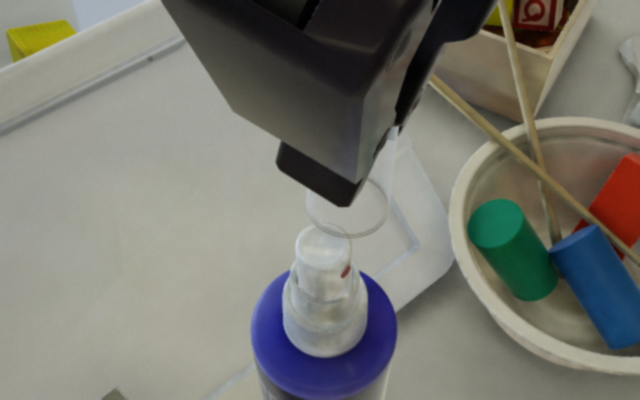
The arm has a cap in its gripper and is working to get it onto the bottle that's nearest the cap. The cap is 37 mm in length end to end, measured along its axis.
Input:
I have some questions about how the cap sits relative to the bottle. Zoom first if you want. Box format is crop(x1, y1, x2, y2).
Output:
crop(260, 140, 430, 310)
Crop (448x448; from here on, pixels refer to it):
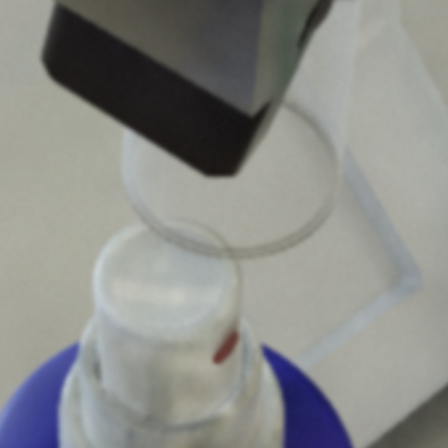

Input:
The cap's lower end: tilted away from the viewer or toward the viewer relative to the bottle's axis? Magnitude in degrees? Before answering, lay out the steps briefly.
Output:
Lower end at (231, 170)
10 mm back along its center line: (236, 109)
If it were straight, that would be at (234, 113)
The difference has a component of 4.2 px away from the viewer
At about 7.93 px/mm, that's 4.2 / 7.93 = 0.5 mm
Its top leans asin(0.5 / 10) = 3° that way, so its lower end points toward the viewer
Answer: 3° toward

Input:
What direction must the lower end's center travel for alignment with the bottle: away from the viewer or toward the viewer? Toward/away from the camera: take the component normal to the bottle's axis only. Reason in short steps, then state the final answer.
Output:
Lower end at (231, 170), bottle at (168, 275)
Gap along the axis ≈ 9.3 mm
Pushed straight on, it lands at (228, 218)
Its miss has a component of 59.0 px away from the viewer
Scale that way ≈ 7.79 px/mm
Offset = 59.0 / 7.79 = 7.6 mm
Answer: toward

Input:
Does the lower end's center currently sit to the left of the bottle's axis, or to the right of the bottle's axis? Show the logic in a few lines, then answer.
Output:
Lower end at (231, 170), bottle at (168, 275)
Gap along the axis ≈ 9.3 mm
Pushed straight on, it lands at (228, 218)
Its miss has a component of 58.4 px to the right
Scale that way ≈ 9.24 px/mm
Offset = 58.4 / 9.24 = 6.3 mm
Answer: right
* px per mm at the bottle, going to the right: 9.3
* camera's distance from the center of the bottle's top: 20.2 cm
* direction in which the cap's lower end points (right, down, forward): [-0.02, 0.62, 0.79]
